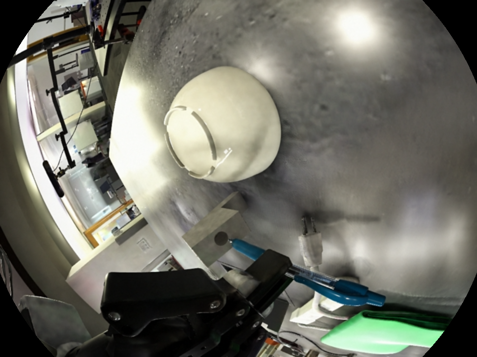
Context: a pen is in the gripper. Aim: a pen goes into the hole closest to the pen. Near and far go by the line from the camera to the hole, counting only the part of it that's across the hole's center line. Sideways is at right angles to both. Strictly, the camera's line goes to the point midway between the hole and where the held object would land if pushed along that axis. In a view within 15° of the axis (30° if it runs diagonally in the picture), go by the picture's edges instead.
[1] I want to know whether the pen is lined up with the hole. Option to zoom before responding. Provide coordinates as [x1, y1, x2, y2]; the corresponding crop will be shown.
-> [180, 180, 280, 280]
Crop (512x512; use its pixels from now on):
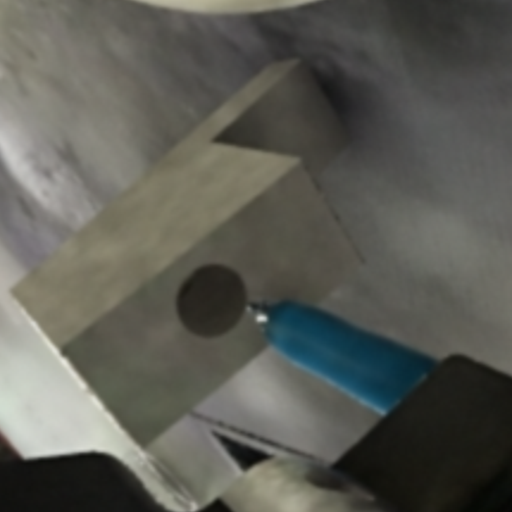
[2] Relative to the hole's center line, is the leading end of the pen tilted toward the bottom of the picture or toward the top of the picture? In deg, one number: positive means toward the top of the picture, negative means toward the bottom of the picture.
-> 1
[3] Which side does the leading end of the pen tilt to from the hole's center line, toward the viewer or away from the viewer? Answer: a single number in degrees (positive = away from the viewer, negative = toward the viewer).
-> -5
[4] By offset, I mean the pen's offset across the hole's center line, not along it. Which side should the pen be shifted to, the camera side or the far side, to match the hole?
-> The camera side, 5.5 mm.
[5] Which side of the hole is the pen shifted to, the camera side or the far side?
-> The far side, 5.5 mm.
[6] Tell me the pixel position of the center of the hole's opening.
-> (212, 301)
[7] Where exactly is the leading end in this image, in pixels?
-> (252, 306)
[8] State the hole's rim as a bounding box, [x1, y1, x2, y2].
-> [176, 264, 246, 337]
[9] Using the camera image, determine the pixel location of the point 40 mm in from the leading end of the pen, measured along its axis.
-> (381, 372)
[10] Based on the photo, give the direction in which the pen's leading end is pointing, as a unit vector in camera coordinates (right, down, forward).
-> [-0.55, 0.01, 0.84]
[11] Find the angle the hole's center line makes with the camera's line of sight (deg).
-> 27°
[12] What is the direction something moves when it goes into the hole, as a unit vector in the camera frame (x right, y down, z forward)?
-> [-0.48, 0.08, 0.87]
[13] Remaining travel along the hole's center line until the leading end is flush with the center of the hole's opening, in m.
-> 0.0052 m
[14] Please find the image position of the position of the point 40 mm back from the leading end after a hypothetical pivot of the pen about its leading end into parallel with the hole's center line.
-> (365, 362)
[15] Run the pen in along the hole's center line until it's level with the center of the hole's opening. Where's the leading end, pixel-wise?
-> (241, 300)
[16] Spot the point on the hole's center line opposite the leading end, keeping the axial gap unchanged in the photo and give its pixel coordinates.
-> (223, 307)
